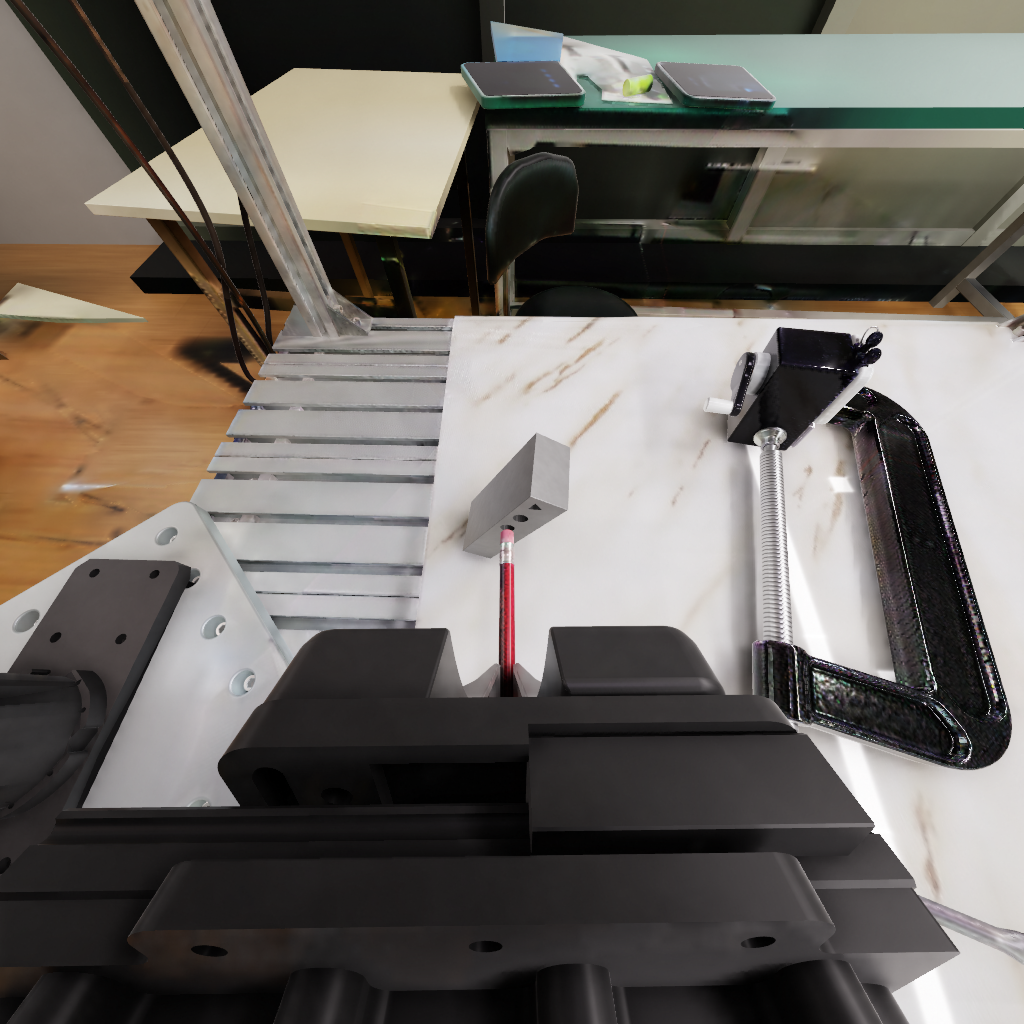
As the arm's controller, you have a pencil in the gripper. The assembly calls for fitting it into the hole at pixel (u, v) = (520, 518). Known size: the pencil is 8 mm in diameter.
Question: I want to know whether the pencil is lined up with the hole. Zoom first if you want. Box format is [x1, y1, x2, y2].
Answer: [460, 500, 570, 610]
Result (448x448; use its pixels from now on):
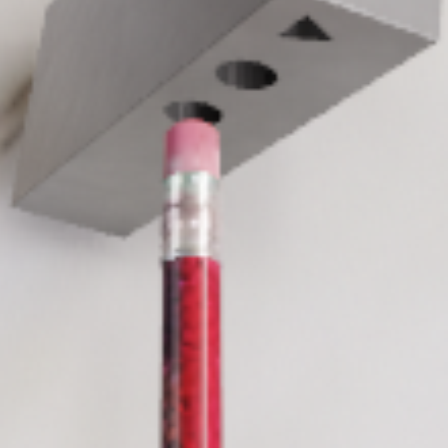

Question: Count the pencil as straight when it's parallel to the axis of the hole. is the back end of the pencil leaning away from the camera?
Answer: no

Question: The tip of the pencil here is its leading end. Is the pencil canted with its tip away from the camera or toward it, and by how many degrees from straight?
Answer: Tip away from the camera, 3°

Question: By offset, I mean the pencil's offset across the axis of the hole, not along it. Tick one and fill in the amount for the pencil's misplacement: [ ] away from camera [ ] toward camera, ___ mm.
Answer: Toward camera, 3.7 mm

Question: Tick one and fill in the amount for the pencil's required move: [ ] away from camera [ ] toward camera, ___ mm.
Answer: Away from camera, 3.7 mm

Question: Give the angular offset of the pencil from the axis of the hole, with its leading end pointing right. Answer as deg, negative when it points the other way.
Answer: -6

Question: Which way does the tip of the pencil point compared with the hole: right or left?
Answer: Left
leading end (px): [192, 129]
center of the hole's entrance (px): [245, 75]
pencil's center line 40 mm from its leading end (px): [191, 431]
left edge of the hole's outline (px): [214, 71]
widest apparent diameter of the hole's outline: 64 px
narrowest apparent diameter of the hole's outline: 28 px
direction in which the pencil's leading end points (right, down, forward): [-0.01, -0.86, 0.50]
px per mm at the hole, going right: 7.2

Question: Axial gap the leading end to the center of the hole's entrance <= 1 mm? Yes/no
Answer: no
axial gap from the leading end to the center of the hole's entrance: 10.8 mm
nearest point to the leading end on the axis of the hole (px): [238, 146]
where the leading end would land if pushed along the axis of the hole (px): [200, 57]
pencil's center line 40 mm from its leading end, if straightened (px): [154, 433]
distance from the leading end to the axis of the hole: 7.4 mm
